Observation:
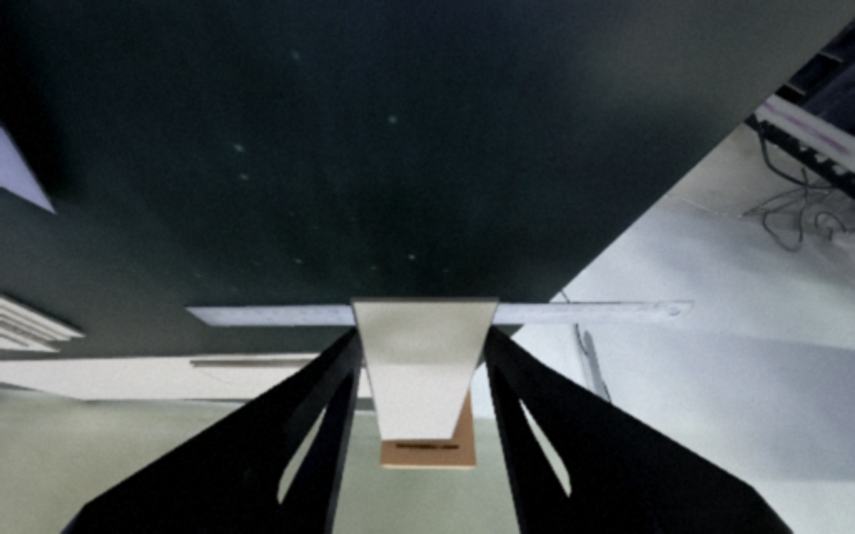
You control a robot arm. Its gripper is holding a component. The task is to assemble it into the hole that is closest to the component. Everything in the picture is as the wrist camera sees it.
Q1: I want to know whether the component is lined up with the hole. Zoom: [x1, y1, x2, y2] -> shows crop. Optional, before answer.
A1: [290, 280, 530, 520]
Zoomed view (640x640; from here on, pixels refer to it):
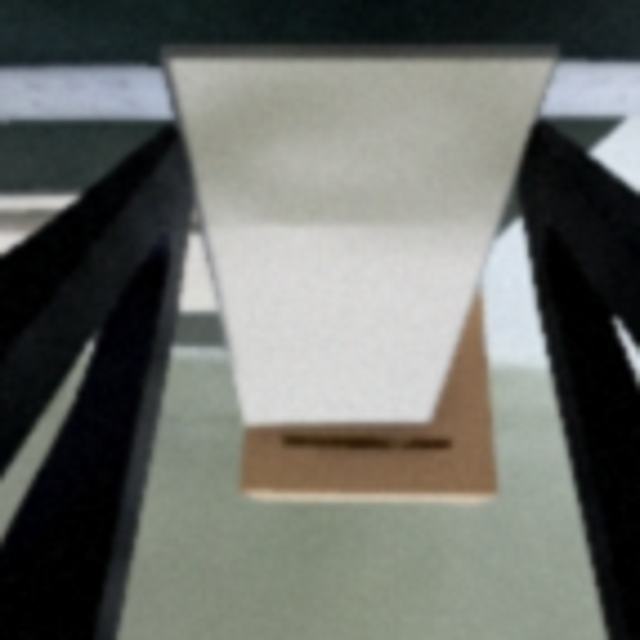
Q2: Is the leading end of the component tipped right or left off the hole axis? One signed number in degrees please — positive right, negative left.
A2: -3.2
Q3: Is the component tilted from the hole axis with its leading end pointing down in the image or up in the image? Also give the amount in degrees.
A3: 8.4 degrees down
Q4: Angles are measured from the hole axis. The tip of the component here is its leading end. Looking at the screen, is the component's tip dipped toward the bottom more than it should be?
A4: Yes
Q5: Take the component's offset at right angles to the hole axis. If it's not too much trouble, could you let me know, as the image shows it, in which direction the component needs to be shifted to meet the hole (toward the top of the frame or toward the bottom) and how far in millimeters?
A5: Toward the bottom of the frame, 2.5 mm
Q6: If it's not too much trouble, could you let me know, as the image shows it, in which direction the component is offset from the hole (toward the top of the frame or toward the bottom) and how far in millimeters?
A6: Toward the top of the frame, 2.5 mm
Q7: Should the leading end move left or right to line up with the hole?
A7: right
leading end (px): (338, 420)
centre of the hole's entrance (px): (366, 442)
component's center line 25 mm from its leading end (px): (340, 391)
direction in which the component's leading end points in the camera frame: [-0.05, 0.72, 0.69]
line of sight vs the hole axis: 5.0 degrees
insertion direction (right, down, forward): [0.01, 0.61, 0.79]
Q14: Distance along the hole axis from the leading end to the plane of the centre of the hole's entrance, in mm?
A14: Unclear when looking along the axis: probably 16 to 45 mm. A look from the side would help.
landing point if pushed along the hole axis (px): (342, 432)
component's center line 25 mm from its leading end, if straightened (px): (334, 407)
